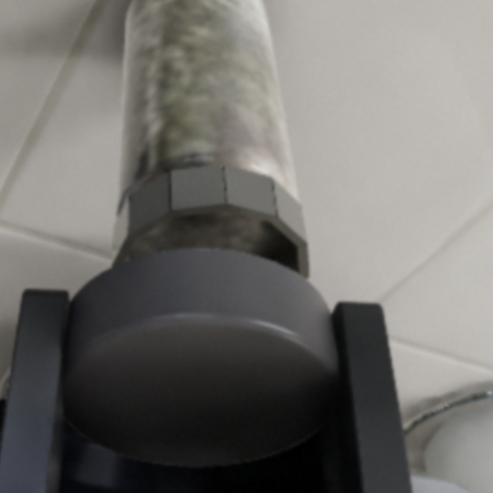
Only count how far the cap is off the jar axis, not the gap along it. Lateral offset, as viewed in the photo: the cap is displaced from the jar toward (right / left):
Left

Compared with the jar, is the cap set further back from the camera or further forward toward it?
Further forward

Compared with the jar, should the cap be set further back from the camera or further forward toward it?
Further back

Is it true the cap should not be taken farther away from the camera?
No
